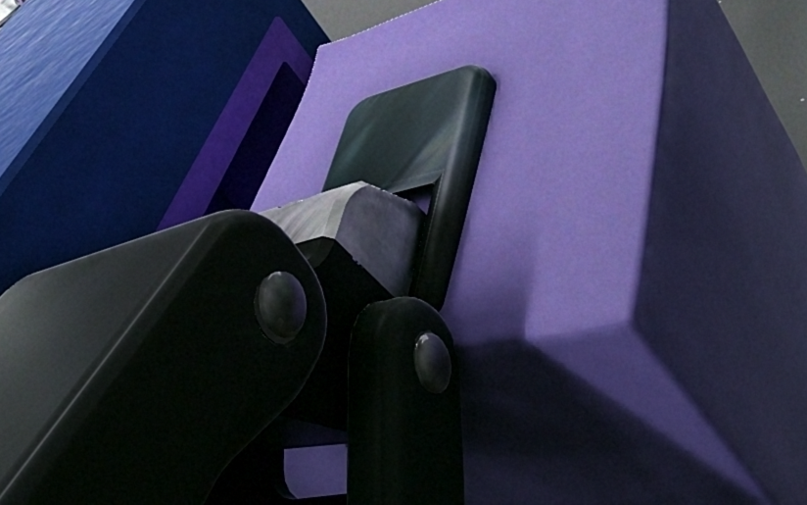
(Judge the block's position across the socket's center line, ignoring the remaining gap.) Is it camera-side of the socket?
Yes.
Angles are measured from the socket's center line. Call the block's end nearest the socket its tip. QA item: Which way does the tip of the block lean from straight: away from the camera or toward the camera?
The tip leans 3° away from the camera.
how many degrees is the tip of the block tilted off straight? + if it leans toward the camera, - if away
-3°
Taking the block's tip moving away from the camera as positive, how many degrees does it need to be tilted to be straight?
-3°
